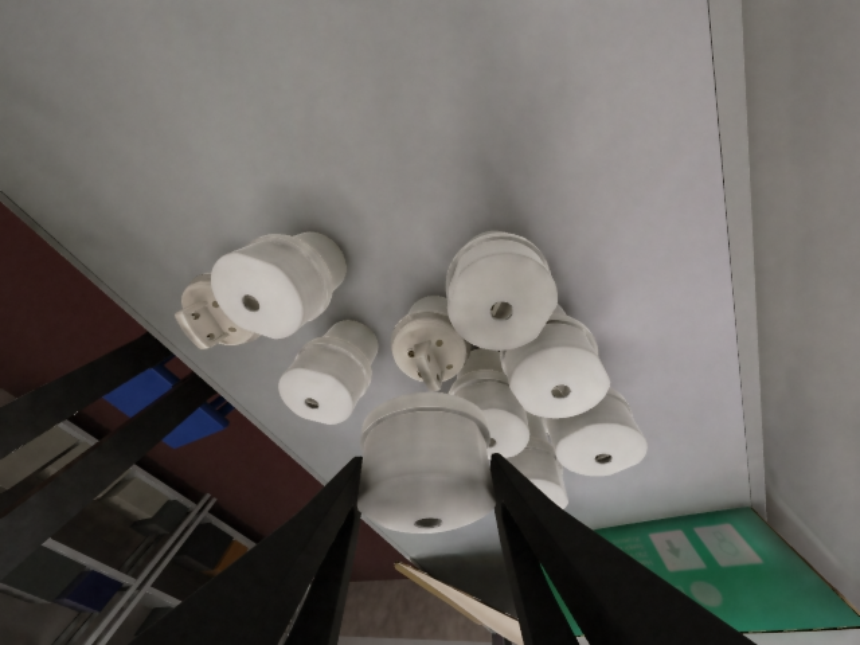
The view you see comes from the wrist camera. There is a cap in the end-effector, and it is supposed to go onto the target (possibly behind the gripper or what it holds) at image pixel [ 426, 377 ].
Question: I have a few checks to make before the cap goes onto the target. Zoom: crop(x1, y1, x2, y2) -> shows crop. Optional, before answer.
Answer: crop(300, 320, 580, 600)
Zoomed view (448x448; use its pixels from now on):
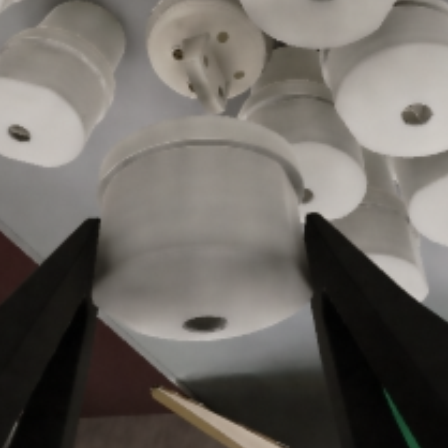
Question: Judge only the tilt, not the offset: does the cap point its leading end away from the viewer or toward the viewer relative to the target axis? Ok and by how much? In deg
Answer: 5° toward
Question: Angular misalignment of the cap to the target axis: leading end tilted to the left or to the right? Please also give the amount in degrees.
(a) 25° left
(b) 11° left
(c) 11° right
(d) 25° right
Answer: b
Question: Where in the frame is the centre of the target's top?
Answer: (203, 91)
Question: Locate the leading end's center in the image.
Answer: (200, 178)
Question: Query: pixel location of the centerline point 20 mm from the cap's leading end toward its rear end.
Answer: (203, 263)
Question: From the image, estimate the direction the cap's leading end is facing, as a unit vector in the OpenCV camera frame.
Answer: [-0.05, -0.60, 0.80]
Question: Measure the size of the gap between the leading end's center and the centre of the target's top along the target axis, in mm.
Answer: 33.0
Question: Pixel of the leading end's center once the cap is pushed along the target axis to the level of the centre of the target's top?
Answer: (215, 92)
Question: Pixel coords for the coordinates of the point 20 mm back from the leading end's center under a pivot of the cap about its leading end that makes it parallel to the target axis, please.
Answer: (186, 257)
